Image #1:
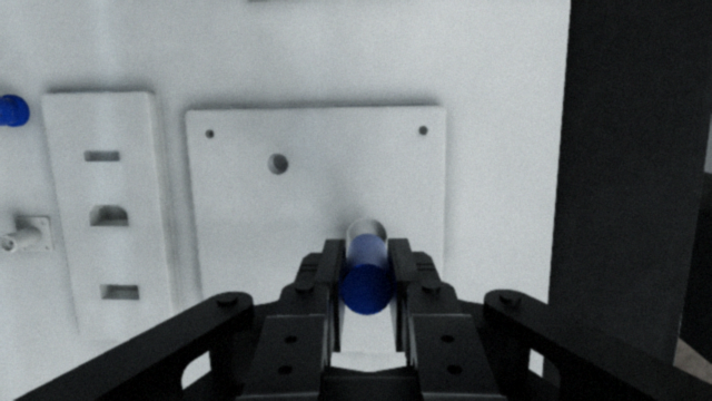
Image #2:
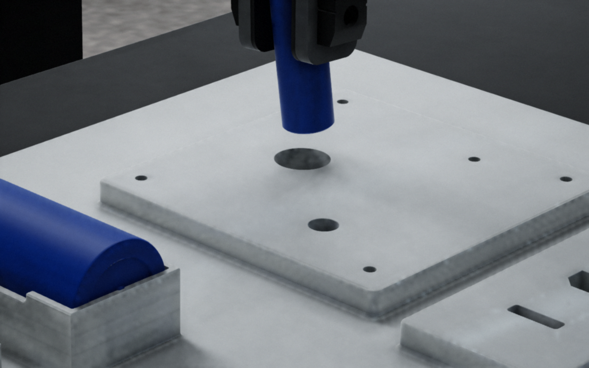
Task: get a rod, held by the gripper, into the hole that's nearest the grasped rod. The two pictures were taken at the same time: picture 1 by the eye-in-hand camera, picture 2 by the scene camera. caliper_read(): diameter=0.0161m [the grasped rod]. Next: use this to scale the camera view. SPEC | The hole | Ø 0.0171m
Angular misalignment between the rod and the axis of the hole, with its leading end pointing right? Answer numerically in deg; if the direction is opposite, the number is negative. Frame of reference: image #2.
6
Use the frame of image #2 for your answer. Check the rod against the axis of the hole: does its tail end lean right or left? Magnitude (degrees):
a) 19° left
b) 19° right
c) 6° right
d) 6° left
d
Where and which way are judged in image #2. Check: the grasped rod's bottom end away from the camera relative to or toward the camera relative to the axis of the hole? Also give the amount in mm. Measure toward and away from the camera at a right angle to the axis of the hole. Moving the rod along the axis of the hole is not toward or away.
Away, 3.2 mm
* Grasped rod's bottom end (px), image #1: (367, 252)
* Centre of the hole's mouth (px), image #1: (366, 237)
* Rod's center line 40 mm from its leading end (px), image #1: (366, 281)
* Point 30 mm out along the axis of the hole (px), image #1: (361, 260)
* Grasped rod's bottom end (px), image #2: (308, 124)
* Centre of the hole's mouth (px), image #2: (302, 158)
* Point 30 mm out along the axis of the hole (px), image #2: (304, 66)
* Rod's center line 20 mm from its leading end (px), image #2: (302, 63)
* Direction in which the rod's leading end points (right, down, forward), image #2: [0.09, 0.91, 0.42]
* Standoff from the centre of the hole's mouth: 10.1 mm
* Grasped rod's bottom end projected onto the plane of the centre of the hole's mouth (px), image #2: (307, 154)
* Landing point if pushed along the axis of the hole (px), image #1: (368, 244)
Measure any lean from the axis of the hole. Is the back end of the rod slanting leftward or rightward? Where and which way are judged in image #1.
It slants rightward.
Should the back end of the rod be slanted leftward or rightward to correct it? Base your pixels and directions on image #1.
It should be slanted leftward.
